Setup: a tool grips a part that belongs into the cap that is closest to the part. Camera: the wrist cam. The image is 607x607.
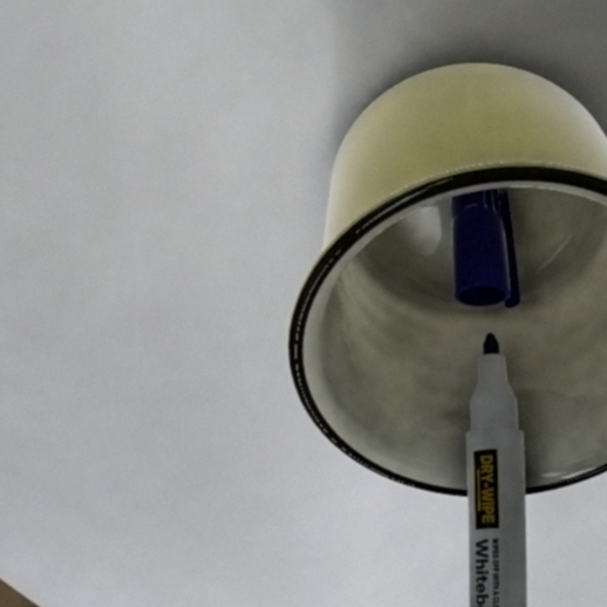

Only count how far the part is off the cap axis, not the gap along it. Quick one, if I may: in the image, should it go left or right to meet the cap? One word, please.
left

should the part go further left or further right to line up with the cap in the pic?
further left

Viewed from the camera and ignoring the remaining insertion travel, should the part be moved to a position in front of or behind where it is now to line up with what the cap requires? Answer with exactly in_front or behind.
in_front

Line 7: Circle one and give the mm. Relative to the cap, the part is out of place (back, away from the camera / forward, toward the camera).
Back, away from the camera, 1.7 mm

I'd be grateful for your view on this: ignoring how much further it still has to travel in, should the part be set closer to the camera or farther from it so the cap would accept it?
closer
